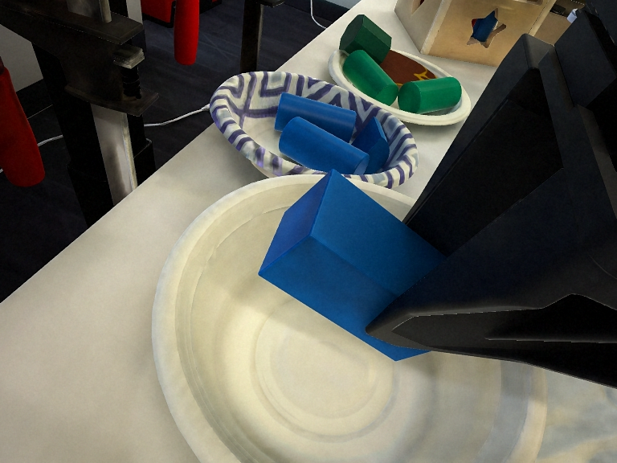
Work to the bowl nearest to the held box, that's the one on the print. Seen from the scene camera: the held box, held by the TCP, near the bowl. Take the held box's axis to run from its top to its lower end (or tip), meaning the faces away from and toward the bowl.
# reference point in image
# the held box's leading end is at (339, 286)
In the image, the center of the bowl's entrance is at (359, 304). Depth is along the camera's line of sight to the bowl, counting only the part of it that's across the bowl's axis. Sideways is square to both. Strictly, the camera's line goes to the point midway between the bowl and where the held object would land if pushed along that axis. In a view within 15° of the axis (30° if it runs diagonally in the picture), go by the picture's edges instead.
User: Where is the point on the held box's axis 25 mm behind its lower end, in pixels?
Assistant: (389, 259)
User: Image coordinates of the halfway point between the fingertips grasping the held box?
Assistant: (388, 294)
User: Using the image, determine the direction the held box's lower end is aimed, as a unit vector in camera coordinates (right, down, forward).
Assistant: [-0.57, 0.44, 0.70]
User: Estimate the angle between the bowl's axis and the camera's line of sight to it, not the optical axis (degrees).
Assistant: 36°
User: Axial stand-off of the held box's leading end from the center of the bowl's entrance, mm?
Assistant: 15.8 mm
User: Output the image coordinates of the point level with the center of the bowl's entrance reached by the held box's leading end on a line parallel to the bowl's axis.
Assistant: (328, 308)
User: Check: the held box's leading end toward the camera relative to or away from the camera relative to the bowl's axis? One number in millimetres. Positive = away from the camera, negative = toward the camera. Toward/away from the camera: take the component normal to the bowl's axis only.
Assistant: -9.1
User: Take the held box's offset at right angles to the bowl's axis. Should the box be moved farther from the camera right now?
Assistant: Yes
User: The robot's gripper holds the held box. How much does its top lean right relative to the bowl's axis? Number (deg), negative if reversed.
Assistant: 24
